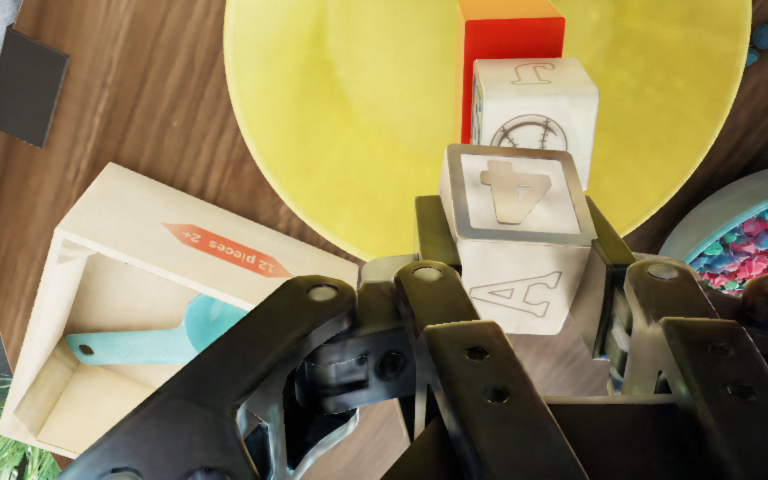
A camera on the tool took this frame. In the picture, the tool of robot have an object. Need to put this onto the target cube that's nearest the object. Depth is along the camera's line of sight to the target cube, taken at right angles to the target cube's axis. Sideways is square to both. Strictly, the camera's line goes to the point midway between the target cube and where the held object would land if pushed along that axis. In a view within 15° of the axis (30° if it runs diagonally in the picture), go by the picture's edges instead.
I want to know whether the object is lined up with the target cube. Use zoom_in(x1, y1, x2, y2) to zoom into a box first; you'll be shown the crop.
zoom_in(330, 0, 710, 380)
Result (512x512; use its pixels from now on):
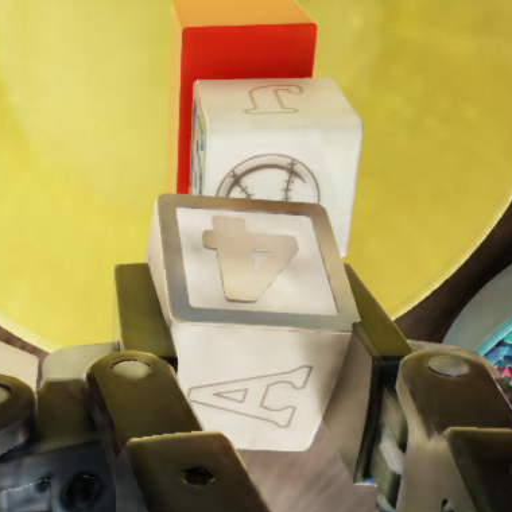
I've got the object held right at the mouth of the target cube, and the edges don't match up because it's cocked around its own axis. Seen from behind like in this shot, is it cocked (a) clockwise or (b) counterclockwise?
a
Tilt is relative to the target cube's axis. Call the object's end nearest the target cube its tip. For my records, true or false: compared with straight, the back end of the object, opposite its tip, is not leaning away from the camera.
False
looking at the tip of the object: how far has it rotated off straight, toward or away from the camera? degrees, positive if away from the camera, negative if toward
-14°
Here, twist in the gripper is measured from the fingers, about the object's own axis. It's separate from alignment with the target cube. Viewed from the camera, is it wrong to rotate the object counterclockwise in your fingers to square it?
No
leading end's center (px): (222, 262)
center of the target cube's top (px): (279, 195)
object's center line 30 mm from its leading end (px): (247, 389)
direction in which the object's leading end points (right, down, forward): [-0.02, -0.71, 0.70]
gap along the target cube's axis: 24.6 mm
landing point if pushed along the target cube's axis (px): (209, 206)
